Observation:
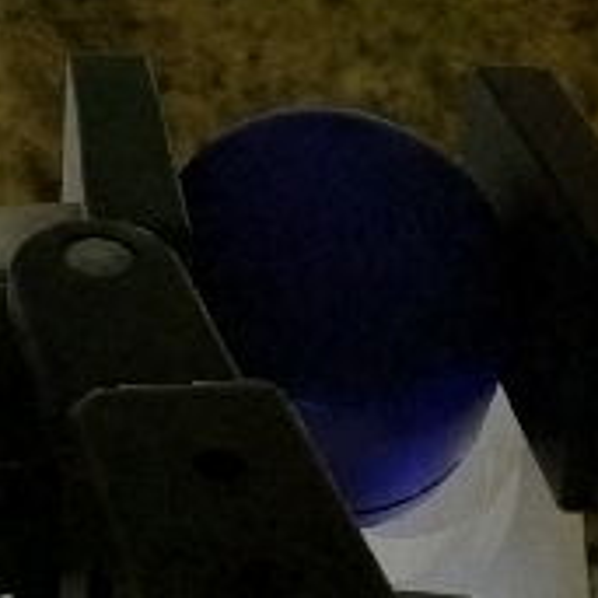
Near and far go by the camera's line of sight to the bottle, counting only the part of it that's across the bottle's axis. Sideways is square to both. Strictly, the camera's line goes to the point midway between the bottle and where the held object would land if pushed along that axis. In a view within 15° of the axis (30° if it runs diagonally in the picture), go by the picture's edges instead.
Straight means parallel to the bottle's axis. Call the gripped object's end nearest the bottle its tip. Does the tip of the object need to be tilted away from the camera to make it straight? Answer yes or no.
yes
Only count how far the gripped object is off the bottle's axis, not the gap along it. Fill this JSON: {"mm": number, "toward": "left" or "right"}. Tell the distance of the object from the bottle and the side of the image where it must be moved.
{"mm": 6.9, "toward": "right"}
